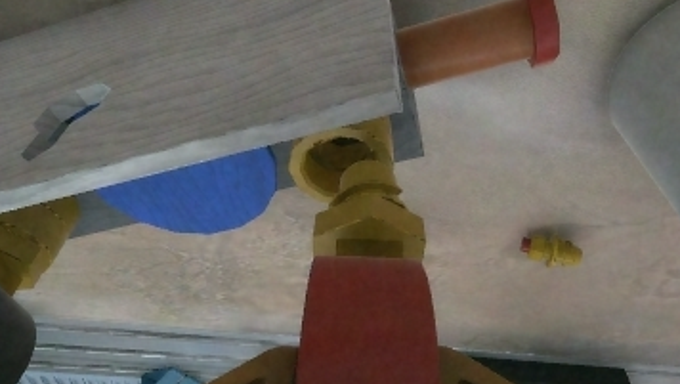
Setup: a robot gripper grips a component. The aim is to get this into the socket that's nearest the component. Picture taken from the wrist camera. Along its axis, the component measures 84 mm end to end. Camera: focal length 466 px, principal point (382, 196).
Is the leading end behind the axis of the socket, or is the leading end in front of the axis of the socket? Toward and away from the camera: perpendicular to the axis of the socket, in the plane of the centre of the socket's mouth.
In front

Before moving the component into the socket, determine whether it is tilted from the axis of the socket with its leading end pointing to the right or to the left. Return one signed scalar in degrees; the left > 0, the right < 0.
-1

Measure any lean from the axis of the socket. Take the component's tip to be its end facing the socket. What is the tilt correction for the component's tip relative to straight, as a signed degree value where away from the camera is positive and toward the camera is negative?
-3°

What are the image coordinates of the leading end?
(368, 179)

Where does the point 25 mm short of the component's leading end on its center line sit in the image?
(368, 248)

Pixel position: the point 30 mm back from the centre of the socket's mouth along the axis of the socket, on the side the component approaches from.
(337, 251)

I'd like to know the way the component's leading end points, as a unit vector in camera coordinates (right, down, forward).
[-0.02, -0.65, 0.76]

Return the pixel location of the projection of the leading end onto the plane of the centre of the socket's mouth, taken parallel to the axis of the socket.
(368, 160)

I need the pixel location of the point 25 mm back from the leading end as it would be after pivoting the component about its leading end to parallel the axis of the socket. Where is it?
(369, 252)
